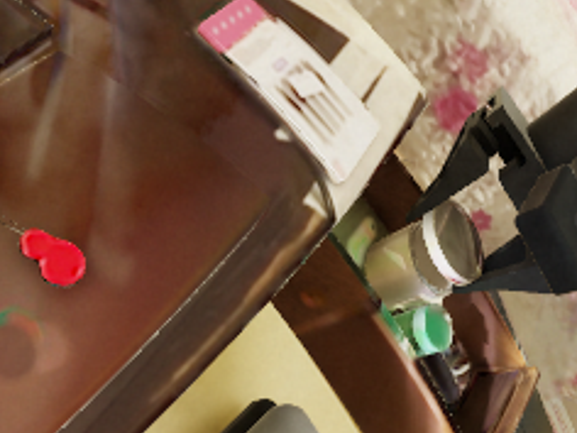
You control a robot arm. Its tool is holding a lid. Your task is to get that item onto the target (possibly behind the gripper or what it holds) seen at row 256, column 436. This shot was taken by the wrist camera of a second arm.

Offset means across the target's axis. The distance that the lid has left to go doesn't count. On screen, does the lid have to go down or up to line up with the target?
Down
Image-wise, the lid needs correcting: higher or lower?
Lower
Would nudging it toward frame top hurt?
Yes
